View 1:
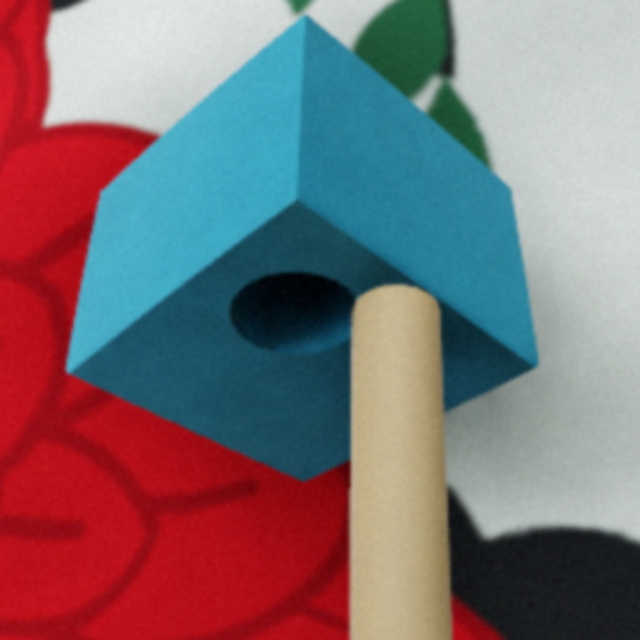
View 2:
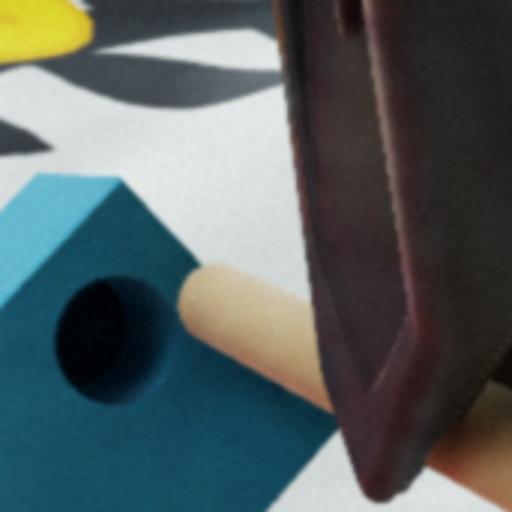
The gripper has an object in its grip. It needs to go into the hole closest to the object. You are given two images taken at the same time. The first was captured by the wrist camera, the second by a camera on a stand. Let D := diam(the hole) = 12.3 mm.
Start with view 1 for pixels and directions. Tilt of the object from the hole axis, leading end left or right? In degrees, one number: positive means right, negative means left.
2
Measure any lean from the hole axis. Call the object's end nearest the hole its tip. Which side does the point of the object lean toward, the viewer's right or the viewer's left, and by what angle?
The viewer's right, 2°
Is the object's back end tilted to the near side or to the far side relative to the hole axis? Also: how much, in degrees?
Far side, 6 deg
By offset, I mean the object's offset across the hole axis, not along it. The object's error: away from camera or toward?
Toward the camera.
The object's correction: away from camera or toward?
Away from the camera.
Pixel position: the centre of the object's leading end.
x=395, y=305
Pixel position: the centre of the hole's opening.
x=295, y=315
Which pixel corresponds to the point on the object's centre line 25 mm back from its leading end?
x=400, y=578
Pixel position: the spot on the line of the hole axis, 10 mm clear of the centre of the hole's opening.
x=293, y=405
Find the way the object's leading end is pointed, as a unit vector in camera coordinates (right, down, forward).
[-0.03, -0.91, 0.42]
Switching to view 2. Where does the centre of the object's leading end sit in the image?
x=214, y=301
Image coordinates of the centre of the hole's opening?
x=117, y=340
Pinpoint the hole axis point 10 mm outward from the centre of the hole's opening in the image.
x=155, y=350
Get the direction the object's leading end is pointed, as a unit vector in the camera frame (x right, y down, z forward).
[-0.46, -0.21, 0.86]
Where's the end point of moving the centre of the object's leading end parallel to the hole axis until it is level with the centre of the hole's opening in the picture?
x=206, y=299
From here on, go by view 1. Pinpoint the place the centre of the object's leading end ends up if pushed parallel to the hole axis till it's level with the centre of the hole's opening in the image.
x=395, y=289
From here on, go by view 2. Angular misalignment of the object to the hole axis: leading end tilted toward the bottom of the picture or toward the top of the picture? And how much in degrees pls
Up, 6 deg
